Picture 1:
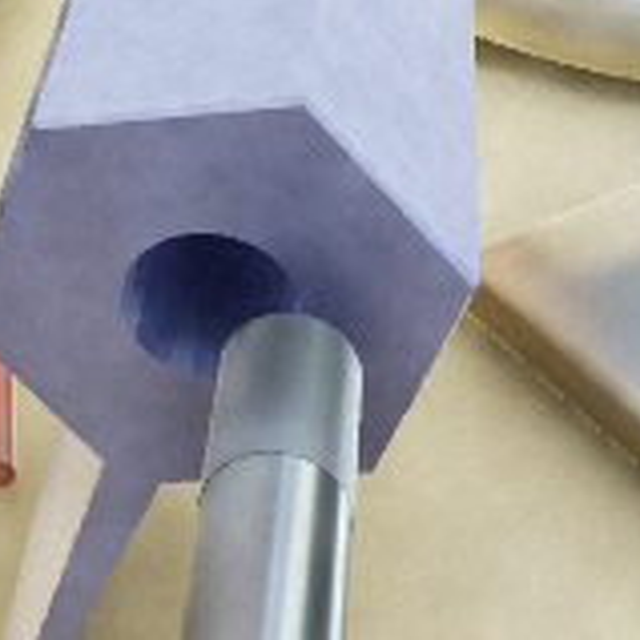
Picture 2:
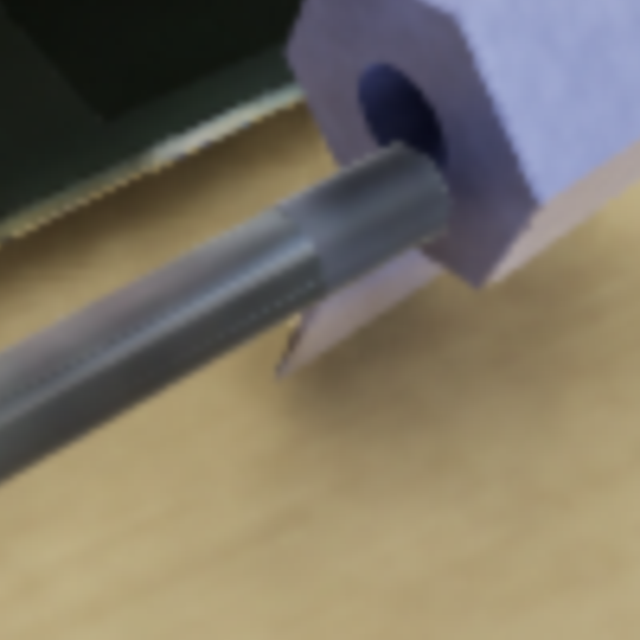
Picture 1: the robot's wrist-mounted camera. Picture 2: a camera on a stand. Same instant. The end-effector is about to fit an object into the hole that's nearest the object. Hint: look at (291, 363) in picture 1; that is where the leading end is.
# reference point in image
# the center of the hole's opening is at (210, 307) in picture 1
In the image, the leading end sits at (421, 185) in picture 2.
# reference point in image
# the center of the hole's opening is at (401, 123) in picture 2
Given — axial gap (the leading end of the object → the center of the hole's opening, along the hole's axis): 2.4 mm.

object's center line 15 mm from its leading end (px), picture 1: (275, 512)
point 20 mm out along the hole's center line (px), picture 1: (173, 527)
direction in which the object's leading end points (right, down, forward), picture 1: [0.14, -0.38, 0.92]
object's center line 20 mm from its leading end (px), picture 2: (245, 282)
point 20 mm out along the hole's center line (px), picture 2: (226, 227)
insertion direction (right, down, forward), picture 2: [0.67, -0.45, 0.59]
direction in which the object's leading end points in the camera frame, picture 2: [0.65, -0.38, 0.66]
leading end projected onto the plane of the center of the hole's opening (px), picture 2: (442, 173)
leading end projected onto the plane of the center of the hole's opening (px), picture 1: (293, 339)
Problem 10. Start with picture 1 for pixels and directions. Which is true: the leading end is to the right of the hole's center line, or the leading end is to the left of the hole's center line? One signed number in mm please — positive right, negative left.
5.7
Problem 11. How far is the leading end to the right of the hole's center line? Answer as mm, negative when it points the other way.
5.7
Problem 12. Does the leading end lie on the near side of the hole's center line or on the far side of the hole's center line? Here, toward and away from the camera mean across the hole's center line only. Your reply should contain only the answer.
far side
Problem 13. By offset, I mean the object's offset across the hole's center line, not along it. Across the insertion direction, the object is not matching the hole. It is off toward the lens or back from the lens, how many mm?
Back from the lens, 1.6 mm.
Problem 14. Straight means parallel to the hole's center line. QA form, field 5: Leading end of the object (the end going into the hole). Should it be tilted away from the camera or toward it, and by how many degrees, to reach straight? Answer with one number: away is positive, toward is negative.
-6°
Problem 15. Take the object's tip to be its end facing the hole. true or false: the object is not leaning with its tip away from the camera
false
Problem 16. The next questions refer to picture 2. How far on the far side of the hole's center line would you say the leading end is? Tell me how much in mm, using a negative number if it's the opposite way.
-1.5
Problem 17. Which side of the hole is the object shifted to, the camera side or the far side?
The camera side, 1.5 mm.
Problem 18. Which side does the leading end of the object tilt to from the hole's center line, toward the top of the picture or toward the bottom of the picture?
down
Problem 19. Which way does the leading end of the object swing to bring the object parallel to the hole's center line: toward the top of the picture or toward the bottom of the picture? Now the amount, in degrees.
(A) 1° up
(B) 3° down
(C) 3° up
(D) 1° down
C
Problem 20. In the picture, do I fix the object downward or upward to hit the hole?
Fix it upward in the picture.
